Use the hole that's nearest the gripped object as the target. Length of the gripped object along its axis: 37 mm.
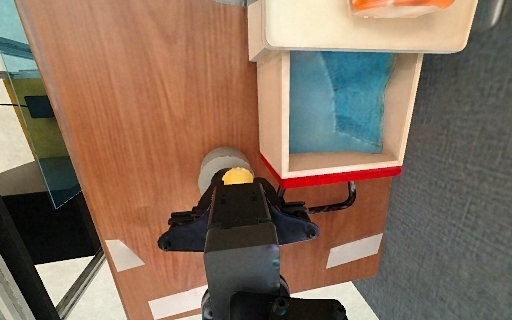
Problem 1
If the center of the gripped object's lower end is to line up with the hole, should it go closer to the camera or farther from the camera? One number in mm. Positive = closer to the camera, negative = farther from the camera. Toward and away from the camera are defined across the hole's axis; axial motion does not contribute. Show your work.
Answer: Leading end at (237, 180), hole at (227, 182)
Gap along the axis ≈ 2.4 mm
Pushed straight in, it lands at (237, 179)
Its miss has a component of 1.0 px closer to the camera
Scale that way ≈ 0.91 px/mm
Offset = 1.0 / 0.91 = 1.1 mm
Answer: -1.1
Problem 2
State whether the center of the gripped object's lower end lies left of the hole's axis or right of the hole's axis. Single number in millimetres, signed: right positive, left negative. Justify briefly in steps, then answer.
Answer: Leading end at (237, 180), hole at (227, 182)
Gap along the axis ≈ 2.4 mm
Pushed straight in, it lands at (237, 179)
Its miss has a component of 10.5 px right
Scale that way ≈ 1.0 px/mm
Offset = 10.5 / 1.0 = 10.5 mm
Answer: 10.5
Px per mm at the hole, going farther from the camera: 0.9
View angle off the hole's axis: 24°
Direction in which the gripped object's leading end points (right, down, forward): [-0.12, -0.37, 0.92]
